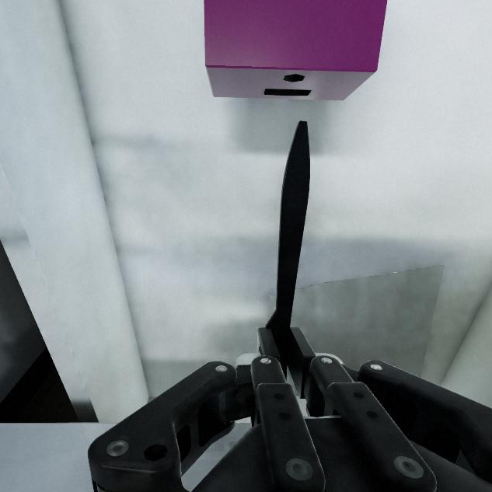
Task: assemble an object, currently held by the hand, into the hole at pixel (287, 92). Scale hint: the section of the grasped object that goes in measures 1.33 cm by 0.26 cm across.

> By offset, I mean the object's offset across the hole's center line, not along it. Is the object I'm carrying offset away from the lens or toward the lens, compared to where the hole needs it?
It's offset away from the lens.

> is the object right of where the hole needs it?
yes
